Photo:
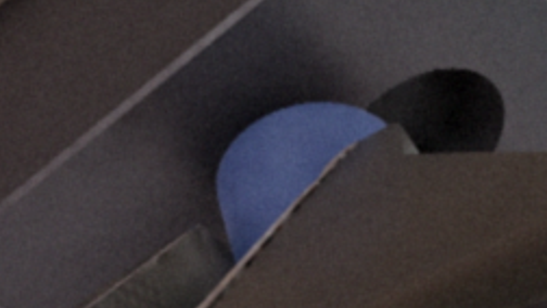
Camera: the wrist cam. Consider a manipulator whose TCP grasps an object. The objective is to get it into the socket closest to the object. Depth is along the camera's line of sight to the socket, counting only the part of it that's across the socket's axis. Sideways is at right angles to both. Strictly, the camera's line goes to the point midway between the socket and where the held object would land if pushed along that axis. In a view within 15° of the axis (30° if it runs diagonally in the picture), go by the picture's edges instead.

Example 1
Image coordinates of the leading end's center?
[311, 177]

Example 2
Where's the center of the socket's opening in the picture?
[421, 145]

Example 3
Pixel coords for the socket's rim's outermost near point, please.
[387, 90]

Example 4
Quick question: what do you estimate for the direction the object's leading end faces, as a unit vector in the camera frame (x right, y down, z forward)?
[-0.10, -0.60, 0.79]

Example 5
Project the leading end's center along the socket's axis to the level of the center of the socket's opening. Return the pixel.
[294, 149]

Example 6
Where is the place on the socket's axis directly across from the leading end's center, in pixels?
[441, 172]

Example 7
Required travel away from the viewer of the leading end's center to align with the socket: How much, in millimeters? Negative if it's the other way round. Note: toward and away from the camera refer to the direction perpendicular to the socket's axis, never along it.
11.2

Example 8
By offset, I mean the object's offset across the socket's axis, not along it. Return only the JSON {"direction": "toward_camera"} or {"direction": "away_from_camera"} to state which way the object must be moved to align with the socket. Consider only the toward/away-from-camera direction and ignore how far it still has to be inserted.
{"direction": "away_from_camera"}

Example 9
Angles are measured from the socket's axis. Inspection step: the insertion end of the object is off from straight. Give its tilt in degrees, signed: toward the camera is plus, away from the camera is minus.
-9°

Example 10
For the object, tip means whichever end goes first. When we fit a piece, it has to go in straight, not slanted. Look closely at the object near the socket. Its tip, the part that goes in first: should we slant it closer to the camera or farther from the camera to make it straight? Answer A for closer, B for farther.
A

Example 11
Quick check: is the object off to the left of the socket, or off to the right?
It's off to the left.

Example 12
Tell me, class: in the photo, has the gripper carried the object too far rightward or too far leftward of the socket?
It has carried it too far leftward.

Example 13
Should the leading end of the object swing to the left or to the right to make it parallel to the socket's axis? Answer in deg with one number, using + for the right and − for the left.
-12
